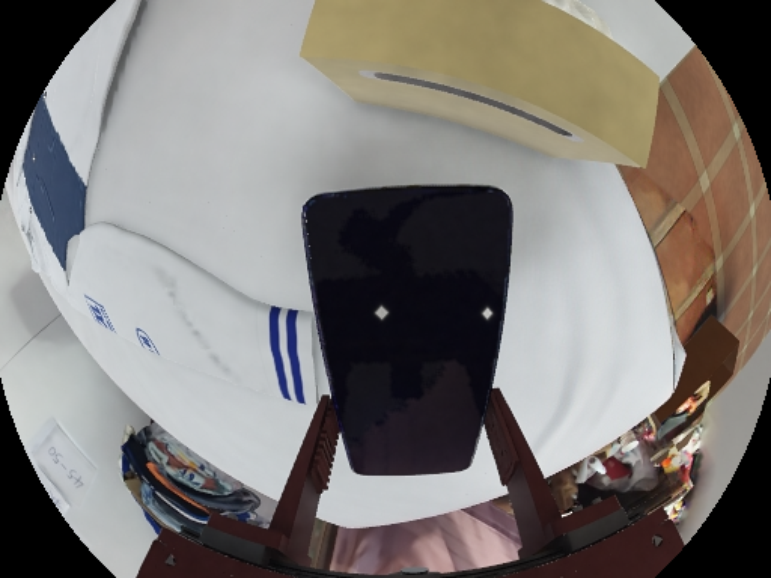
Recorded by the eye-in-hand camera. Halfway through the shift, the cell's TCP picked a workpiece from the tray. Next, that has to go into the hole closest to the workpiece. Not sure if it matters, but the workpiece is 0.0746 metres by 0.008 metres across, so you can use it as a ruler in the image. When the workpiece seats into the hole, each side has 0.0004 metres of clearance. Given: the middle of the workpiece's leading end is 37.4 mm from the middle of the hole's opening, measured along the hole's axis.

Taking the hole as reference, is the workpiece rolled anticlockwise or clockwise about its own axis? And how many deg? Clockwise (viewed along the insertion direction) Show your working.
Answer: Across its leading end, its midline runs from (310, 192) to (501, 185)
Matched to the hole, that would run from (312, 192) to (504, 185)
So it's rolled about 4° clockwise
=> 4° clockwise
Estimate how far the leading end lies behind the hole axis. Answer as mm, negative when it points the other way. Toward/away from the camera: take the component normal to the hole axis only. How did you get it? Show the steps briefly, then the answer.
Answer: Leading end at (407, 184), hole at (479, 98)
Gap along the axis ≈ 37.4 mm
Pushed straight in, it lands at (432, 79)
Its miss has a component of 6.7 px toward the viewer
Scale that way ≈ 0.78 px/mm
Offset = 6.7 / 0.78 = 8.6 mm
=> -8.6
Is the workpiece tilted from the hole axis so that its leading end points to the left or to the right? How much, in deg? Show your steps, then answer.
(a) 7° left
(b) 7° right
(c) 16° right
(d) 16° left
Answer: Leading end at (407, 184)
50 mm back along its center line: (412, 320)
If it were straight, that would be at (378, 310)
The difference has a component of 35.2 px to the right
At about 2.55 px/mm, that's 35.2 / 2.55 = 13.8 mm
Its rear end leans asin(13.8 / 50) = 16° that way, so its leading end points to the left
=> d
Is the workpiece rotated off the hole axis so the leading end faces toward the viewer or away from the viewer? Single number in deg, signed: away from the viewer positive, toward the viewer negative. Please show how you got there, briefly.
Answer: If it were straight, the workpiece would be seen about 95° from end-on
It's seen about 89° from end-on
Its rear end leans 95 - 89 = 6° toward the viewer, so its leading end points away from the viewer
=> 6
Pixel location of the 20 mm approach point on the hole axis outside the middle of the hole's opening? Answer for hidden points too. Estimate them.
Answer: (467, 149)
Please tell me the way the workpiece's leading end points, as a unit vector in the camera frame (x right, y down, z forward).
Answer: [-0.06, -0.93, -0.35]
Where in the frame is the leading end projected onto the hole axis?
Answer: (455, 195)
